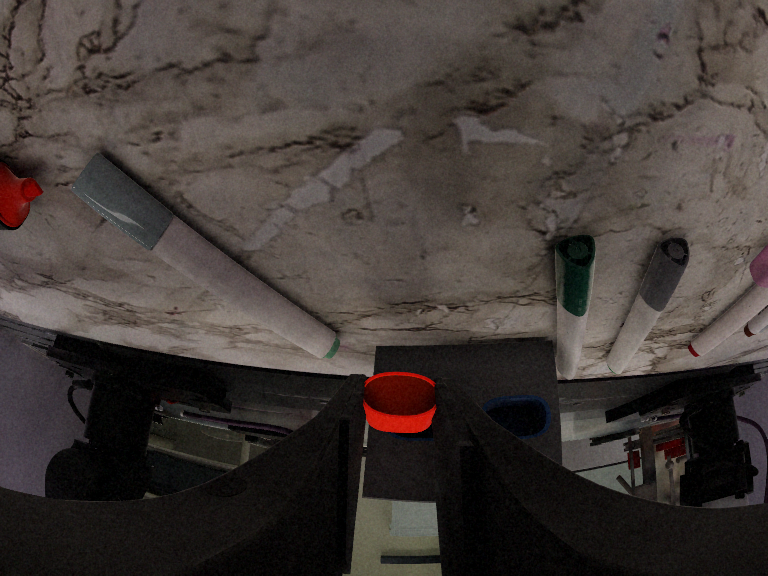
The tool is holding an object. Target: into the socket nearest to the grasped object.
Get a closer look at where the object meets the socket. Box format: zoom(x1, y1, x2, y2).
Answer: zoom(330, 320, 500, 490)
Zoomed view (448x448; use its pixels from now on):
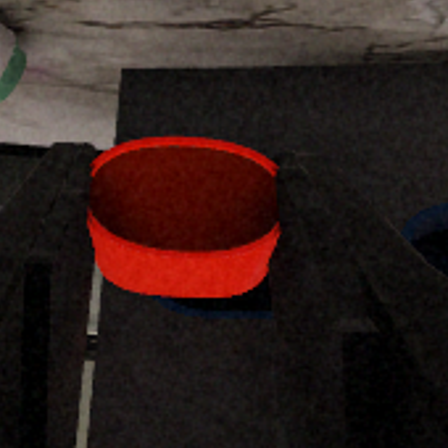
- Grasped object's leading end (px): [183, 243]
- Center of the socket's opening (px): [236, 261]
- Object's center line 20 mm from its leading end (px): [184, 215]
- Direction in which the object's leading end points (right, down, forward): [0.03, 0.52, 0.85]
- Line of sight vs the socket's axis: 11.3 degrees
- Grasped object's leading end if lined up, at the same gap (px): [223, 243]
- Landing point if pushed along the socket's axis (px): [199, 260]

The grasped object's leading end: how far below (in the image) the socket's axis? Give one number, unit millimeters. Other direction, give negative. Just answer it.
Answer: 0
